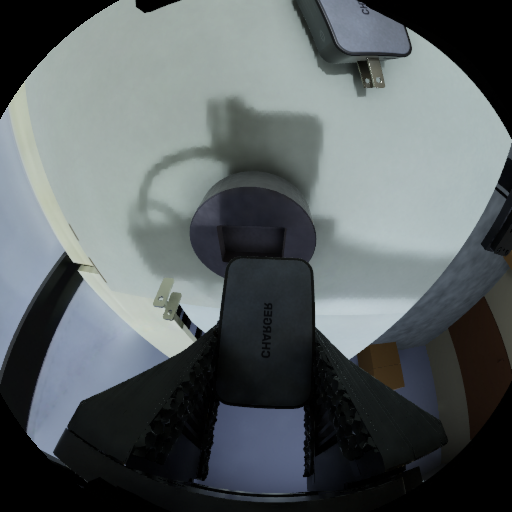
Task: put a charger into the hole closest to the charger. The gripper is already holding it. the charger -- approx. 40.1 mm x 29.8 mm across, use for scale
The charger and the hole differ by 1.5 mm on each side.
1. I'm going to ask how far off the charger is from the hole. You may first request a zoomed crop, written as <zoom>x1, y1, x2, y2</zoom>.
<zoom>110, 140, 420, 450</zoom>
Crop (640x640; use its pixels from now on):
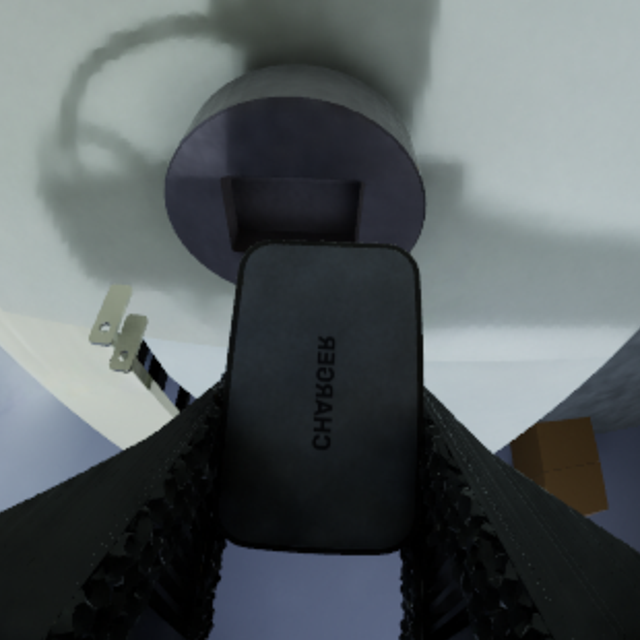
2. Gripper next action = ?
Tilt the charger's rear end 17 deg toward the camera, pivoting on its leading end. Move the charger 11 mm left and 10 mm away from the camera. Then guide it straight in.
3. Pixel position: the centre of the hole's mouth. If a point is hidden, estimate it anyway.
(292, 219)
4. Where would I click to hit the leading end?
(329, 266)
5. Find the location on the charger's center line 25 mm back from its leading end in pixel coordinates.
(324, 364)
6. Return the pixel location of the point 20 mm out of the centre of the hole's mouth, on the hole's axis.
(286, 267)
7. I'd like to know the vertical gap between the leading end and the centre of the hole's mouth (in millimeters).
27 mm
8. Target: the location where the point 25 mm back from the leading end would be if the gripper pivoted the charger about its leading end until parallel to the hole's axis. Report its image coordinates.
(325, 352)
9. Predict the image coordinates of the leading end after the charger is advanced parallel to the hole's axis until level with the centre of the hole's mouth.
(331, 199)
